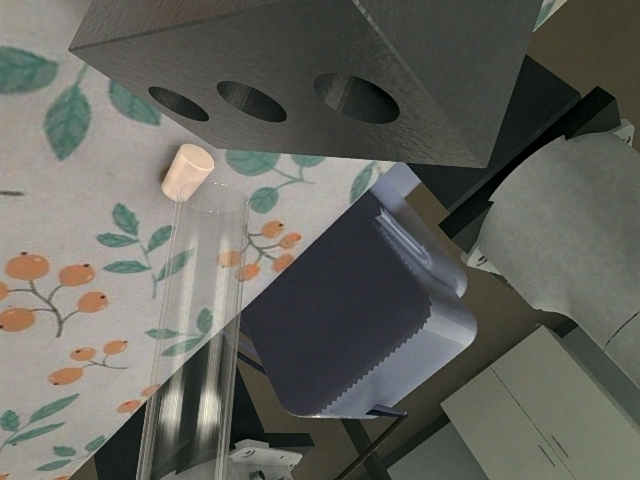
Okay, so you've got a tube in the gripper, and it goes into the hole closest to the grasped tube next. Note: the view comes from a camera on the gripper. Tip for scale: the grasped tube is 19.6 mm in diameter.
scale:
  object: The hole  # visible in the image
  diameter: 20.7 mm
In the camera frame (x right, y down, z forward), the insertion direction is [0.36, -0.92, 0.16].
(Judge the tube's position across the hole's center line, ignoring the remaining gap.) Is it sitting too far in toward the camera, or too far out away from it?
Too far out away from it
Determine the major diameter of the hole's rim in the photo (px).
77 px
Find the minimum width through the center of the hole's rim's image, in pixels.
26 px
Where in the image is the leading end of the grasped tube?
(214, 197)
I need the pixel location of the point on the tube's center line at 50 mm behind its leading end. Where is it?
(192, 387)
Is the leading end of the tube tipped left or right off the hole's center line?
Left
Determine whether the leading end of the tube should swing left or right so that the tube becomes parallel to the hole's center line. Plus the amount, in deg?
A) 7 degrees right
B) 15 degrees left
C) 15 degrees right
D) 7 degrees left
C
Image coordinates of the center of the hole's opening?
(251, 102)
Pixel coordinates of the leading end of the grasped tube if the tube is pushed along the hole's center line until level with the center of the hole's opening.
(253, 107)
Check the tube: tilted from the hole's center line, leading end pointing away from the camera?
Yes
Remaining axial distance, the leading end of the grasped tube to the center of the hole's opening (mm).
27.8 mm
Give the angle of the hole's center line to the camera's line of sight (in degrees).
70 degrees
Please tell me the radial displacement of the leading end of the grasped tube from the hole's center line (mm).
3.0 mm
